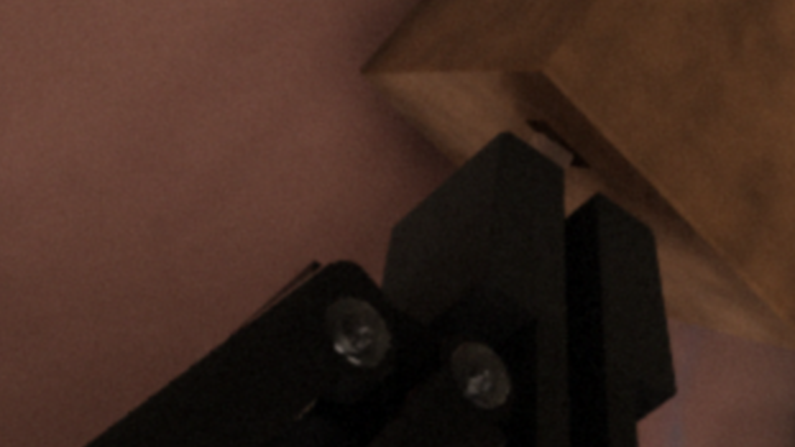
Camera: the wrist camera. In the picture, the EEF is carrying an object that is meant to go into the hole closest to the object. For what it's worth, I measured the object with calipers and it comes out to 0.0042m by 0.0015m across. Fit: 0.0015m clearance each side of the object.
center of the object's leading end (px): x=555, y=143
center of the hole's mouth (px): x=557, y=144
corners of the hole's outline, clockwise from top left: x=522, y=119, x=545, y=120, x=592, y=168, x=569, y=166
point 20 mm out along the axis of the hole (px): x=430, y=311
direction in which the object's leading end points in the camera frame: [0.44, -0.80, 0.41]
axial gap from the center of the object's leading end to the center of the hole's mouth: 1 mm
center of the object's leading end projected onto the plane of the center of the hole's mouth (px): x=561, y=135
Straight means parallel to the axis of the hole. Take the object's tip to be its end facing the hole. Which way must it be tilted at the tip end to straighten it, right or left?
right
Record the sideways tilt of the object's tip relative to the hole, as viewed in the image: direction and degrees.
Left, 7.6°
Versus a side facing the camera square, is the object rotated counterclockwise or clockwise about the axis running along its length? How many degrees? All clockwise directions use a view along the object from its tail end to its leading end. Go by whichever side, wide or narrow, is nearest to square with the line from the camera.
Can't tell exactly from this view: somewhere between 28.0° clockwise and 0.0°. A closer look or another angle would help.
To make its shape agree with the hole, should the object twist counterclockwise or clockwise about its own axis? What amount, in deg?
Hard to tell from this view: probably between 17.0° clockwise and 10.0° counterclockwise. I'd look again from closer, or from another side.
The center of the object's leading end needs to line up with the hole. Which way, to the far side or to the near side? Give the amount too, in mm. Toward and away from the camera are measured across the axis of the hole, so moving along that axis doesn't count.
3 mm to the far side
